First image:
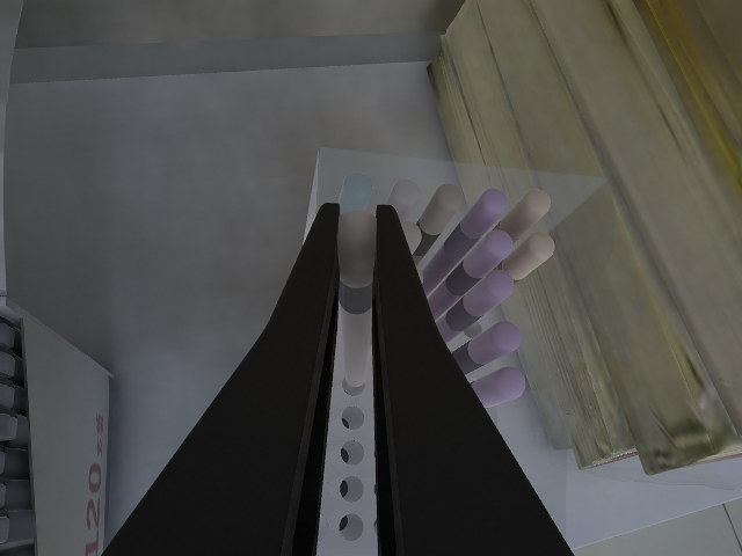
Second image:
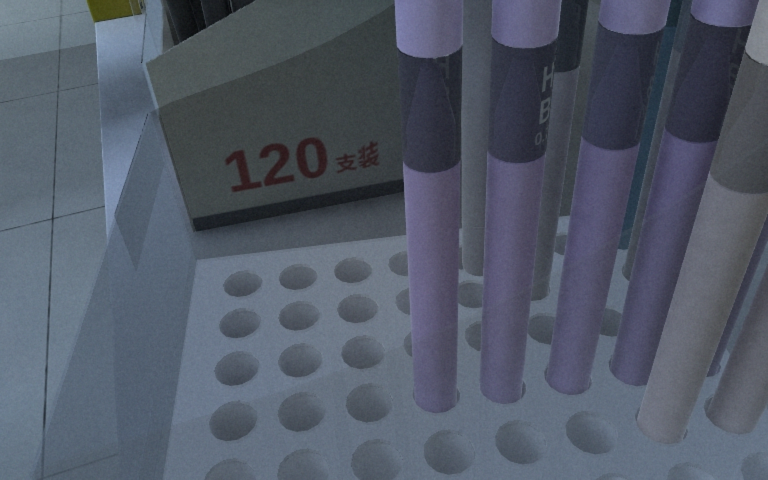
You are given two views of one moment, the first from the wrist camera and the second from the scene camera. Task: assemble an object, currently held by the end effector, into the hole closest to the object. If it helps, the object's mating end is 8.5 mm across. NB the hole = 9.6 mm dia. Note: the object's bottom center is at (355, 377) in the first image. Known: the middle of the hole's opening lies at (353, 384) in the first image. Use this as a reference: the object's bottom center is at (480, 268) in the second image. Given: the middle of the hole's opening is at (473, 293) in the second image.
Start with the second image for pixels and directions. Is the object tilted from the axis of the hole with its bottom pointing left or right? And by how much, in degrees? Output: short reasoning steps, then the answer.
Bottom at (480, 268)
50 mm back along its center line: (483, 50)
If it were straight, that would be at (489, 64)
The difference has a component of 6.6 px left
At about 5.38 px/mm, that's 6.6 / 5.38 = 1.2 mm
Its upper end leans asin(1.2 / 50) = 1° that way, so its bottom points right
=> right, 1°
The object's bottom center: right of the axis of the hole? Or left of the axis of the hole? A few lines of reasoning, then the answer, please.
Bottom at (480, 268), hole at (473, 293)
Gap along the axis ≈ 7.4 mm
Pushed straight in, it lands at (479, 292)
Its miss has a component of 6.3 px right
Scale that way ≈ 4.26 px/mm
Offset = 6.3 / 4.26 = 1.5 mm
=> right
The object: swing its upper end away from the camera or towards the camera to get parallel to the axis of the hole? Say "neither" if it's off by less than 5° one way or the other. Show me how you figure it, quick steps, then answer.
If it were straight, the object would be seen about 48° from end-on
It's seen about 57° from end-on
Its upper end leans 57 - 48 = 9° away from the camera, so its bottom points towards the camera
=> towards
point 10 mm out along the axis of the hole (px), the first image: (357, 380)
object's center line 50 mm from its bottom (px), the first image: (356, 347)
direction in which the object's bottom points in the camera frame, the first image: [-0.03, 0.37, 0.93]
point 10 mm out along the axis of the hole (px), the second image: (474, 261)
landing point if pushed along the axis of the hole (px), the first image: (353, 380)
